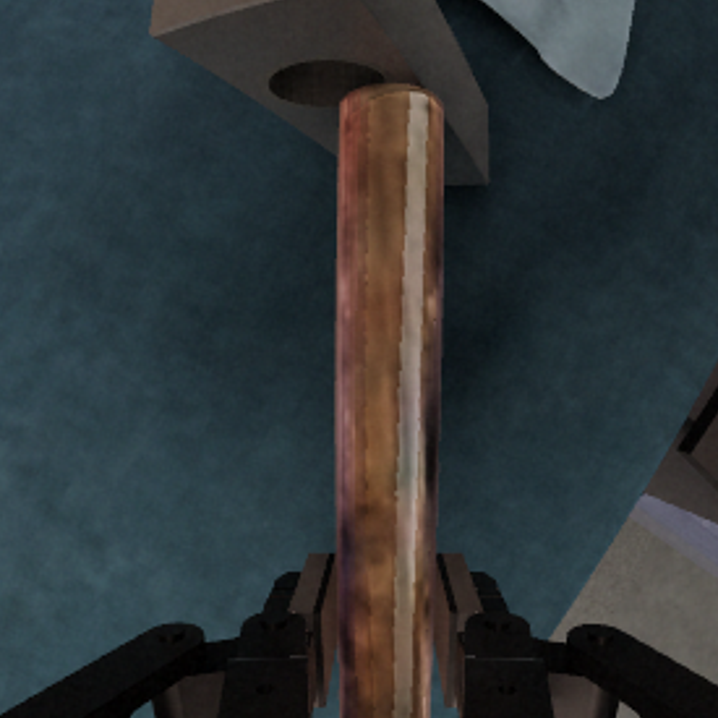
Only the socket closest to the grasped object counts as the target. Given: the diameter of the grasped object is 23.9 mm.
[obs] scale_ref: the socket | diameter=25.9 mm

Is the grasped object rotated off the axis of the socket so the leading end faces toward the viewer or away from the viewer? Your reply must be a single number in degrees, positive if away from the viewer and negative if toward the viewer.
0
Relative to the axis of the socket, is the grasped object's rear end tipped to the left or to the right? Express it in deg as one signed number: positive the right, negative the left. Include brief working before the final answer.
Leading end at (391, 100)
50 mm back along its center line: (389, 302)
If it were straight, that would be at (390, 302)
The difference has a component of 1.3 px to the left
At about 4.45 px/mm, that's 1.3 / 4.45 = 0.3 mm
Its rear end leans asin(0.3 / 50) = 0° that way
So: 0
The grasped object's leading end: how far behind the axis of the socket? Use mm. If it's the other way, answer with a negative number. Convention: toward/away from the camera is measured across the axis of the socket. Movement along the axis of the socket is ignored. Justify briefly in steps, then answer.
Leading end at (391, 100), socket at (327, 85)
Gap along the axis ≈ 0.3 mm
Pushed straight in, it lands at (391, 98)
Its miss has a component of 13.6 px away from the viewer
Scale that way ≈ 1.69 px/mm
Offset = 13.6 / 1.69 = 8.0 mm
So: 8.0
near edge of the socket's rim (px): (324, 60)
